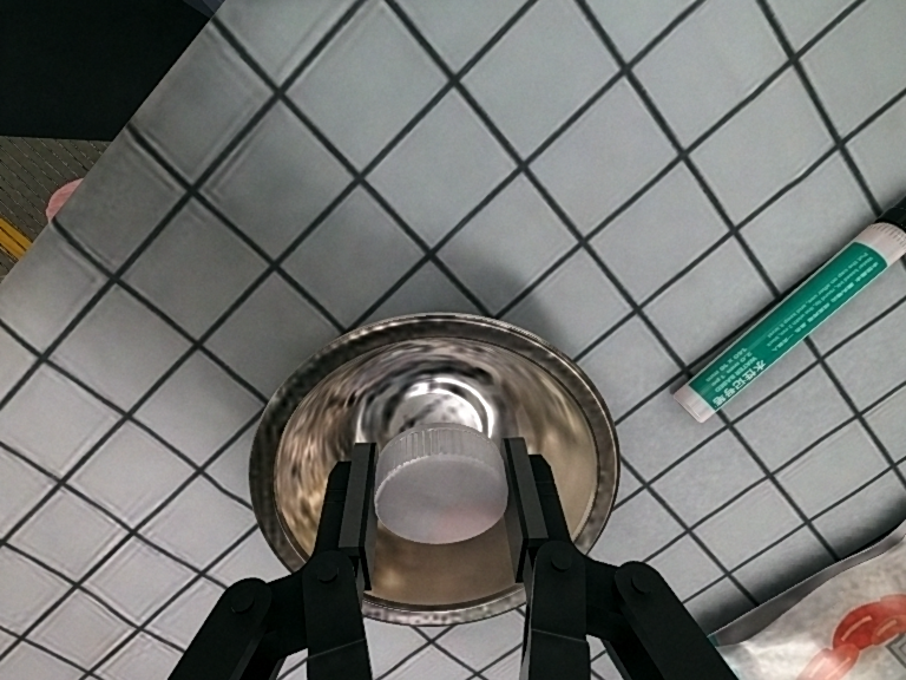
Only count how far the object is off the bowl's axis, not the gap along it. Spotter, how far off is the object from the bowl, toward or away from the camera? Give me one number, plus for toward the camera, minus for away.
+18 mm
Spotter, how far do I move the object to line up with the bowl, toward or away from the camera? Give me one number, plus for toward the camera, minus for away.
-18 mm
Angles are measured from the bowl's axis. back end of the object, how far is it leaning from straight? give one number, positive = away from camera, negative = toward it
+13°
